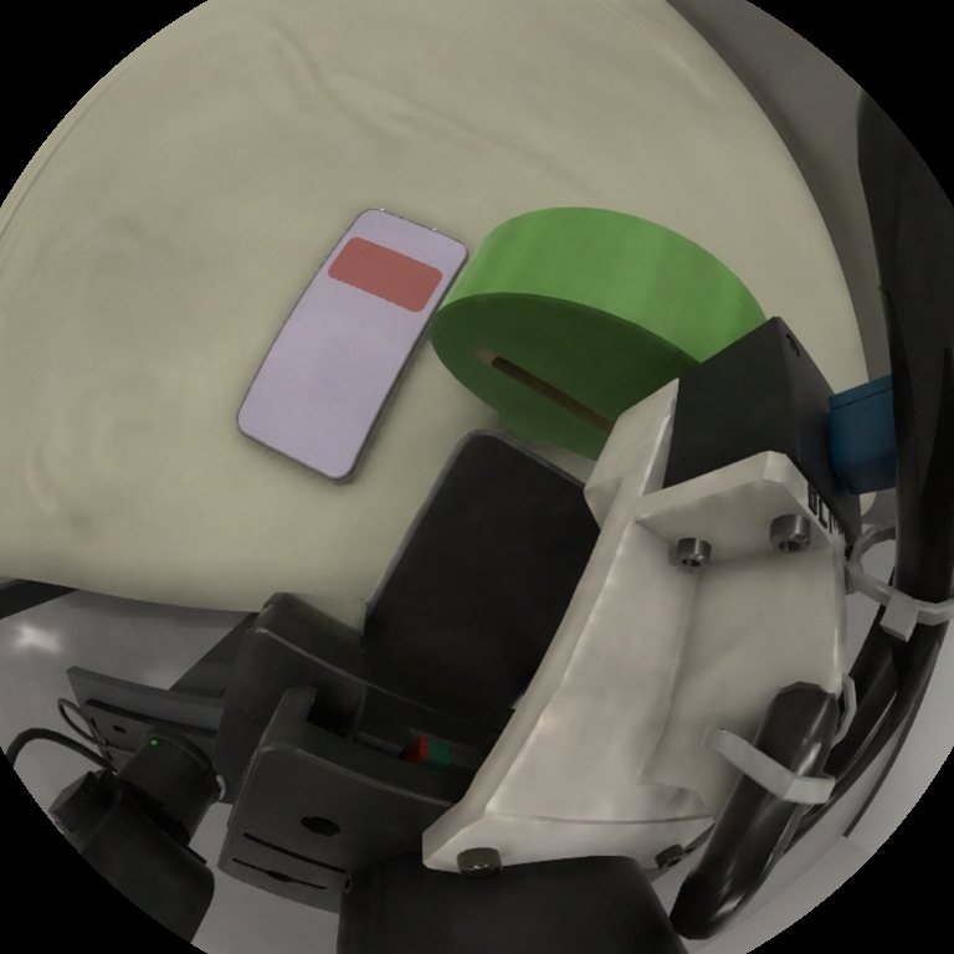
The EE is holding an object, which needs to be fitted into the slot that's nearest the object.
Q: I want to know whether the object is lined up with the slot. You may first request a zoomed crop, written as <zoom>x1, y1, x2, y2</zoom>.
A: <zoom>190, 280, 760, 850</zoom>
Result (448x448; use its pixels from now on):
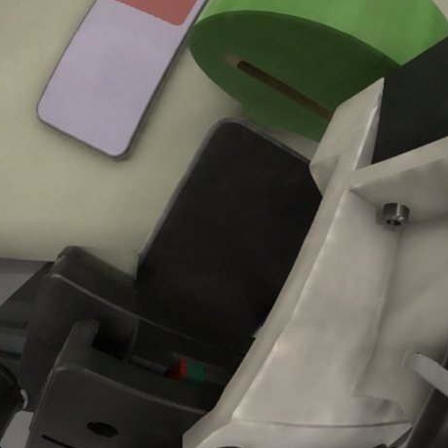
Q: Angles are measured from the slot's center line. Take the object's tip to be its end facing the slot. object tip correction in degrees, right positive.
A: -6
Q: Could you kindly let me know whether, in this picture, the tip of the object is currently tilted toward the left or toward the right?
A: The tip is tilted toward the right.
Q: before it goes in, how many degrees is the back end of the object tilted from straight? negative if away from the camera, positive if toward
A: -6°
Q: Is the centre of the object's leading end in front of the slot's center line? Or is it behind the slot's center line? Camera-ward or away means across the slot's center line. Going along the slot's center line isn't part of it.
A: behind
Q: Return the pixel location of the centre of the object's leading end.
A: (292, 149)
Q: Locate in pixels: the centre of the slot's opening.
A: (310, 104)
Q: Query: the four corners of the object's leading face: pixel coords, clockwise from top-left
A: (231, 113), (235, 113), (346, 182), (336, 178)
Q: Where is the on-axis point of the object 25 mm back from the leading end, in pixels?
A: (265, 196)
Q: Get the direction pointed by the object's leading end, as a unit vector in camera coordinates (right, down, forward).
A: [0.50, -0.87, -0.05]
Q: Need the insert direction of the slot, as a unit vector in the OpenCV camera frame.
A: [0.43, -0.90, 0.08]
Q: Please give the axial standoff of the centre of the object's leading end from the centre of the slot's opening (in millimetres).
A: 21.9
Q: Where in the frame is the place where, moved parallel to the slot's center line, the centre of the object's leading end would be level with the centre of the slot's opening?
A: (310, 107)
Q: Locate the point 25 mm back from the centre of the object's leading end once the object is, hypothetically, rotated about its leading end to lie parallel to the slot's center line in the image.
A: (269, 198)
